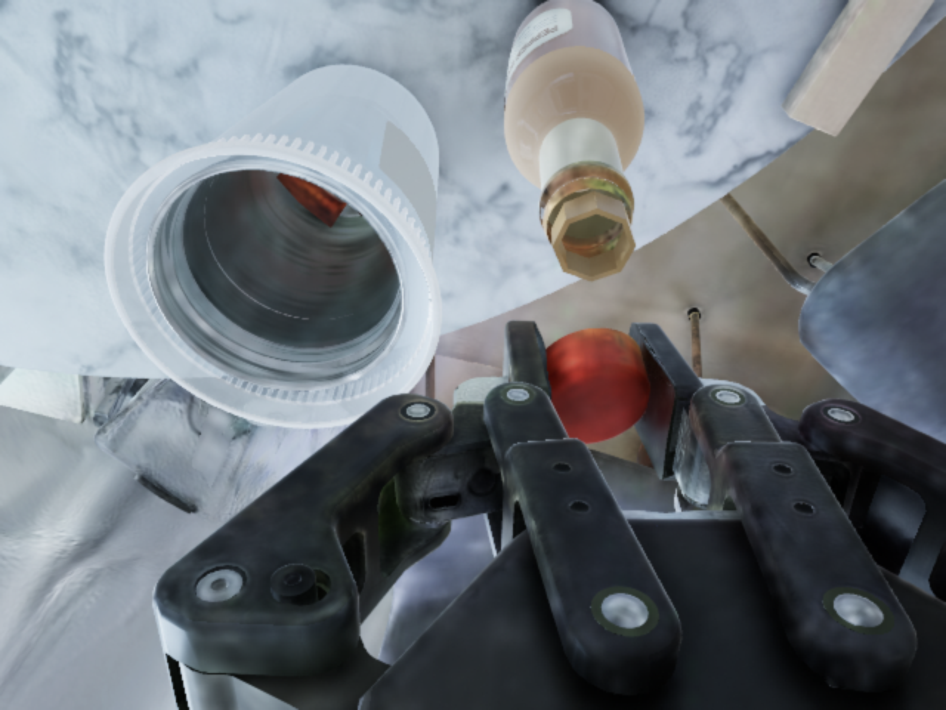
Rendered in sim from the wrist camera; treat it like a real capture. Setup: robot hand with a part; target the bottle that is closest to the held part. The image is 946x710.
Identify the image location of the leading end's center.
[587, 368]
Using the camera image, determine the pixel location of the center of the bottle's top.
[594, 246]
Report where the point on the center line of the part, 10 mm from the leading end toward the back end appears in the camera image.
[594, 397]
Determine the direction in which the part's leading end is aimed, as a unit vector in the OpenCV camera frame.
[-0.05, -0.62, 0.78]
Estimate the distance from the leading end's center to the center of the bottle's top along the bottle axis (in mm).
31.2 mm
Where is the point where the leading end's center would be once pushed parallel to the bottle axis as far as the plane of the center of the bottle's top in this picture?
[579, 295]
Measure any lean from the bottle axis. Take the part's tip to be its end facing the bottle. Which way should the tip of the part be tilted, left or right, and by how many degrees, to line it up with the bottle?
Right, 6 degrees
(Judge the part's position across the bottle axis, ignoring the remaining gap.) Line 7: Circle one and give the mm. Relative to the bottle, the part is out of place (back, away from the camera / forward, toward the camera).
Back, away from the camera, 14.2 mm
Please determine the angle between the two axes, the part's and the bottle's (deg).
6°
